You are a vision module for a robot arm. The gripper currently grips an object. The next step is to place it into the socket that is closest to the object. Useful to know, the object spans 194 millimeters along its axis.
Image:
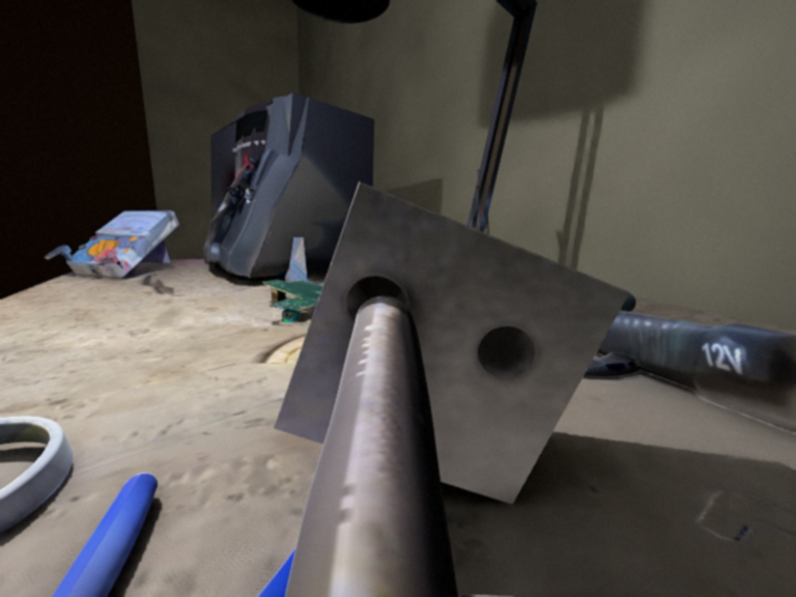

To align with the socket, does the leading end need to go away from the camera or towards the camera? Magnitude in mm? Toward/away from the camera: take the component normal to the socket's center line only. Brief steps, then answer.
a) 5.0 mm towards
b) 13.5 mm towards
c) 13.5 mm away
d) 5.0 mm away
Leading end at [384, 322], socket at [376, 305]
Gap along the axis ≈ 1.0 mm
Pushed straight in, it lands at [384, 321]
Its miss has a component of 15.2 px away from the camera
Scale that way ≈ 3.01 px/mm
Offset = 15.2 / 3.01 = 5.0 mm
Final answer: a

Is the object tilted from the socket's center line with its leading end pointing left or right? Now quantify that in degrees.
1 degree left

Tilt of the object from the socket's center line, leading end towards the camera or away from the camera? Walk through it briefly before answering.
If it were straight, the object would be seen about 17° from end-on
It's seen about 21° from end-on
Its rear end leans 21 - 17 = 4° away from the camera, so its leading end points towards the camera
Final answer: towards

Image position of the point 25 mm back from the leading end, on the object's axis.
[384, 358]

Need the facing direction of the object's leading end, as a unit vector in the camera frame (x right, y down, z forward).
[-0.03, -0.29, 0.96]
